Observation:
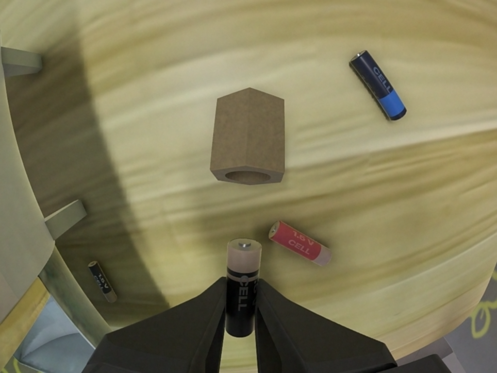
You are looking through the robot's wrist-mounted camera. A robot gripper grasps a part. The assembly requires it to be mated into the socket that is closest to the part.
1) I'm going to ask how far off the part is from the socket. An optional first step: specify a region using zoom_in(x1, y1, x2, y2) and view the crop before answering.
zoom_in(100, 90, 380, 370)
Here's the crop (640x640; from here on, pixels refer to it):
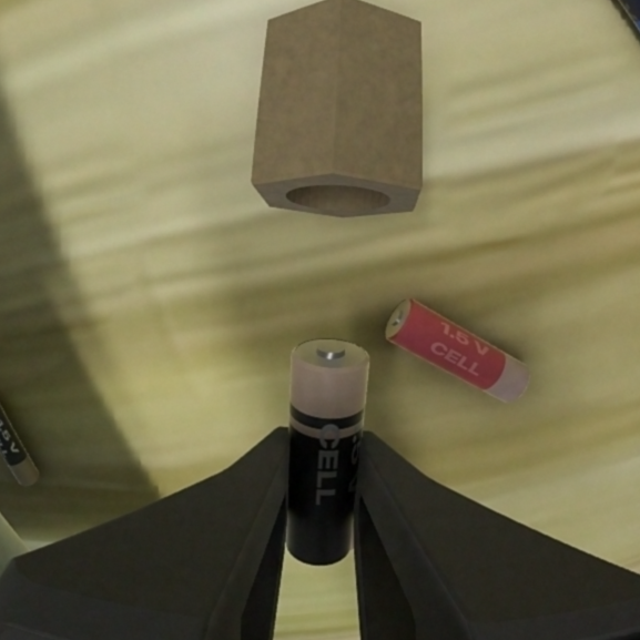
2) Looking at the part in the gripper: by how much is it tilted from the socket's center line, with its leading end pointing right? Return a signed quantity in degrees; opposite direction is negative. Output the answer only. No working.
1
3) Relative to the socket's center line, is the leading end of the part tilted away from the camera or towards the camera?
Towards
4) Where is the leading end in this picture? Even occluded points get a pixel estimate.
[331, 347]
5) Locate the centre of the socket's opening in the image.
[338, 199]
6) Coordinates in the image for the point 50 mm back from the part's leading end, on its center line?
[318, 544]
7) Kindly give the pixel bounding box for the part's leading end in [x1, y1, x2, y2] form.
[292, 332, 369, 363]
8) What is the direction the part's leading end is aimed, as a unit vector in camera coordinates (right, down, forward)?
[0.06, -0.98, -0.19]
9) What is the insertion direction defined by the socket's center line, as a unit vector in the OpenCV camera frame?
[0.05, -0.98, 0.20]
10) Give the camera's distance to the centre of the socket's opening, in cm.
10.2 cm
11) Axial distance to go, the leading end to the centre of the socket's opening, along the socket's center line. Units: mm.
27.6 mm
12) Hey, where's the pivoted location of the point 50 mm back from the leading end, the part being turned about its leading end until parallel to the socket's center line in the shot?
[319, 596]
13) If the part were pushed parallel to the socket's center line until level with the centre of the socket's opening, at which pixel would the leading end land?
[338, 199]
